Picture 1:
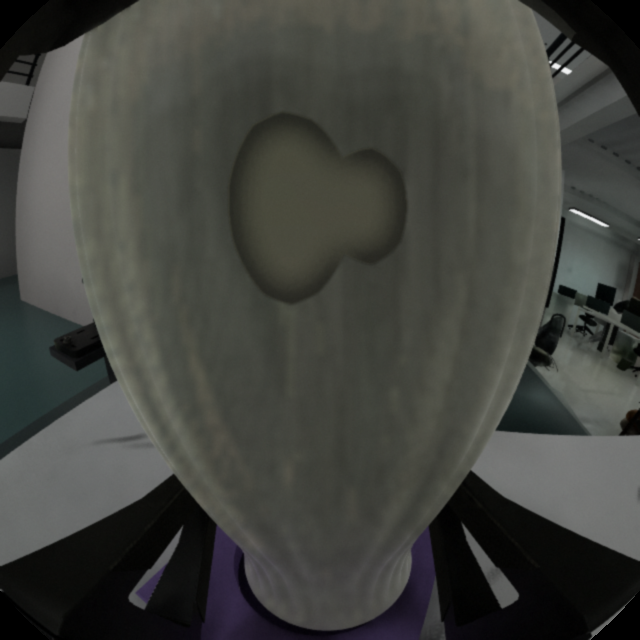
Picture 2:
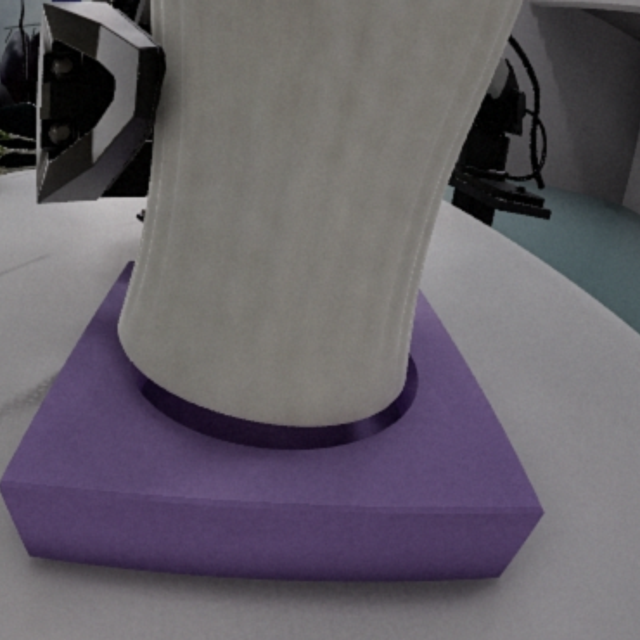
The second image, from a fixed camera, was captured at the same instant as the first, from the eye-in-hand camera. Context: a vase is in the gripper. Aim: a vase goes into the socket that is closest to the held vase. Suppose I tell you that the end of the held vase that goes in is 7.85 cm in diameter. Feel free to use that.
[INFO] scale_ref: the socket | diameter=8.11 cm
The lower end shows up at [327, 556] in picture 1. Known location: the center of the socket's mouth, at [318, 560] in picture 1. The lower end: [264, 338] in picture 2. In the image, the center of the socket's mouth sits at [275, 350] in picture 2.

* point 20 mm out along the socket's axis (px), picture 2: [281, 285]
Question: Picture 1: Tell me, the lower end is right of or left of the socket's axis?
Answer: right
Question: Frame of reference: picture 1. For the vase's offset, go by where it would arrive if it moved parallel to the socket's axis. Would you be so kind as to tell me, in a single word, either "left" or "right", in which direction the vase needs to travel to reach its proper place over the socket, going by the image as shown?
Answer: left
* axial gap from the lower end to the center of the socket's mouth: 4.9 mm
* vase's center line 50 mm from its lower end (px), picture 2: [301, 154]
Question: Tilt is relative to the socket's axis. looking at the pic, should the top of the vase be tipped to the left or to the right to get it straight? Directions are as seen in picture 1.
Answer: right
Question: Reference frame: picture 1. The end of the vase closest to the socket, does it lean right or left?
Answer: It leans right.
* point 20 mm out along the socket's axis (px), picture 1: [322, 544]
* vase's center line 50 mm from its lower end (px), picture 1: [326, 502]
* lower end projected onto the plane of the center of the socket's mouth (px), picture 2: [263, 353]
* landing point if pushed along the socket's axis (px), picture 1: [326, 560]
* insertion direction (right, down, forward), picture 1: [-0.09, 0.94, 0.33]
